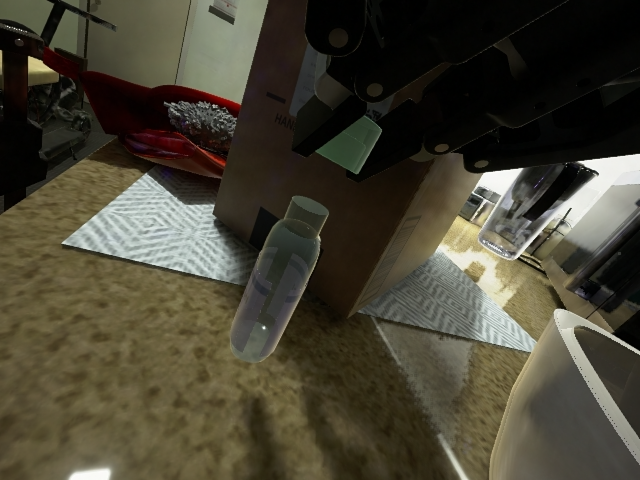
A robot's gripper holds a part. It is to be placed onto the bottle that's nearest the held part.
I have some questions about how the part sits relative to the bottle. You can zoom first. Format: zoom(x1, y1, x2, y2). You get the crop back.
zoom(250, 70, 410, 230)
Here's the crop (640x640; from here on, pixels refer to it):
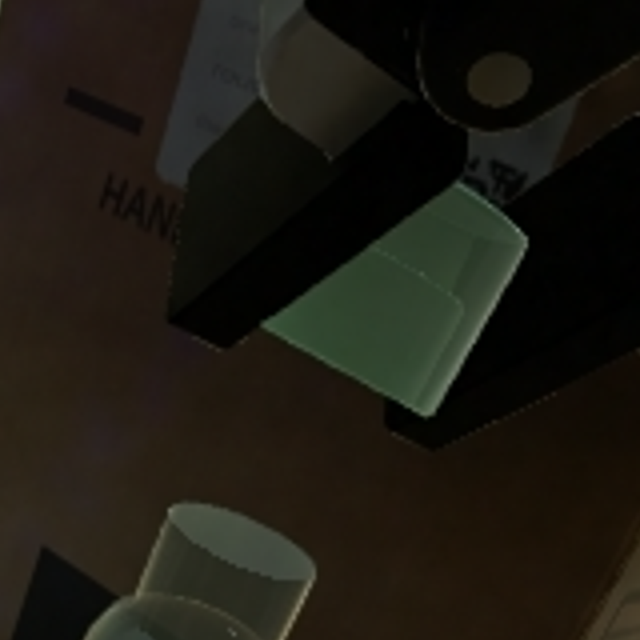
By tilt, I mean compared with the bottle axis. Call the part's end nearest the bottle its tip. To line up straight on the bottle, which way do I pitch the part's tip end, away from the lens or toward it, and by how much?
Away from the lens, 8°
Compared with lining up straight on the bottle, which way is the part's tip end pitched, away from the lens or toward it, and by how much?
Toward the lens, 8°
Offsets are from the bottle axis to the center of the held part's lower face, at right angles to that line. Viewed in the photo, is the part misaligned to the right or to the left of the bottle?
Right
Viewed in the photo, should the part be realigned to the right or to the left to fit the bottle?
Left
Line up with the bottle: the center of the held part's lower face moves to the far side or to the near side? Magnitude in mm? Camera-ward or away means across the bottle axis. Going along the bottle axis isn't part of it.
far side, 1 mm
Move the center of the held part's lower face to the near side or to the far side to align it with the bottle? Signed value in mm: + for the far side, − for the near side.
1
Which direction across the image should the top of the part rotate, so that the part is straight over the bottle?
Left
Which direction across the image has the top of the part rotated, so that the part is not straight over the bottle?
Right
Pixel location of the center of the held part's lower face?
(333, 366)
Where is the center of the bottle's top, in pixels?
(243, 540)
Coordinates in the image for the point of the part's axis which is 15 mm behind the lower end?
(400, 237)
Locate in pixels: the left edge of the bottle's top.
(169, 507)
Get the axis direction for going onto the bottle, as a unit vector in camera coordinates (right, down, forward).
[-0.40, 0.83, 0.39]
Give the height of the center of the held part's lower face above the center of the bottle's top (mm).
23 mm
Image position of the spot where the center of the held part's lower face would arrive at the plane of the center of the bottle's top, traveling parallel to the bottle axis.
(252, 547)
